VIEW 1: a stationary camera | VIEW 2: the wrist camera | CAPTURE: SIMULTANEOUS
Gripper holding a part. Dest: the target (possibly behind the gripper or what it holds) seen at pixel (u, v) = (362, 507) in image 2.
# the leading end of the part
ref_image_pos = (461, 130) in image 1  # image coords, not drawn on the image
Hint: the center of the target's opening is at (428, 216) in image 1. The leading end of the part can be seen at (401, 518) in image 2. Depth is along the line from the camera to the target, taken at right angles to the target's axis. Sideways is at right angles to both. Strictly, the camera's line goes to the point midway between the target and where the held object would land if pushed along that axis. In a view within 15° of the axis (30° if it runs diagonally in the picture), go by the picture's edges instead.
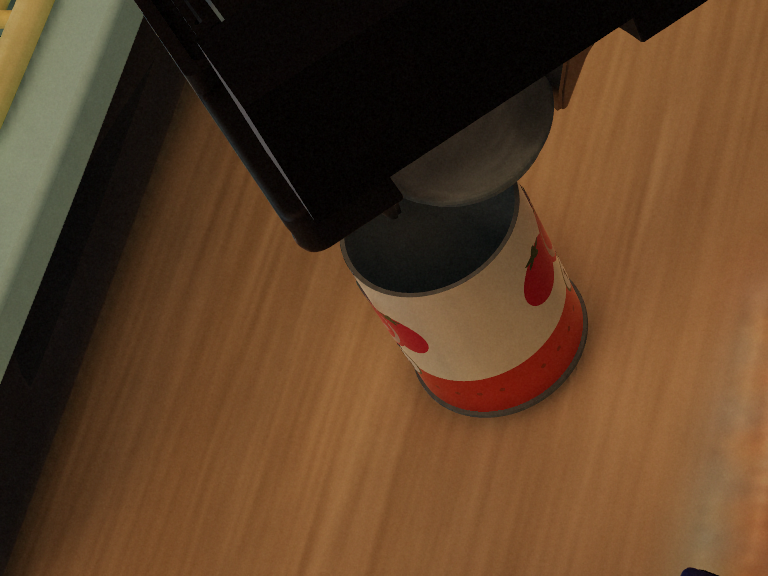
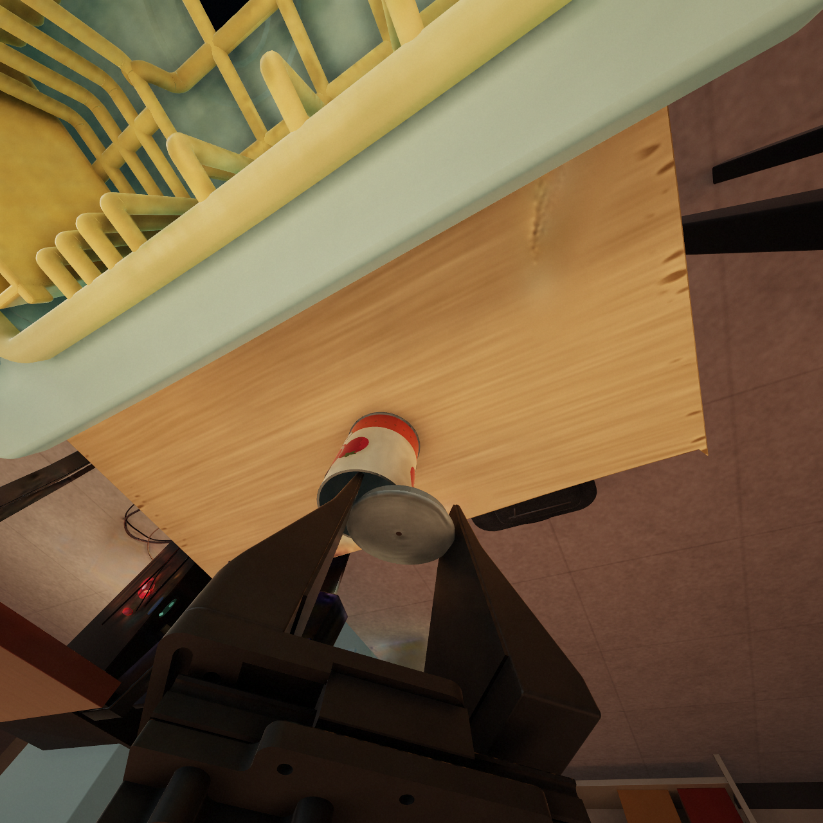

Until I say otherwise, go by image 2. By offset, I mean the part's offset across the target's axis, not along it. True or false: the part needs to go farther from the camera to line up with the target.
True
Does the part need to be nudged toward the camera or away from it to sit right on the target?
Away from it
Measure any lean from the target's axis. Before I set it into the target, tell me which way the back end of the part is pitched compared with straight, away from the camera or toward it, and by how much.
Away from the camera by 6°
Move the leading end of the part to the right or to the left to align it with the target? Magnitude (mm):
18.5 mm left
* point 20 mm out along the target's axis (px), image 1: (399, 167)
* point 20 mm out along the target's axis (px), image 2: (350, 542)
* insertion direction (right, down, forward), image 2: [0.10, -0.44, 0.89]
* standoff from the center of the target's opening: 7.7 mm
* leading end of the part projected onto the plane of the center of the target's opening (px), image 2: (404, 506)
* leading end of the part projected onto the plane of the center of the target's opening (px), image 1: (472, 149)
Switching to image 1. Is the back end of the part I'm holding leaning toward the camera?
Yes.
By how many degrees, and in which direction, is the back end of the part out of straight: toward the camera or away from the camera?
6°, toward the camera
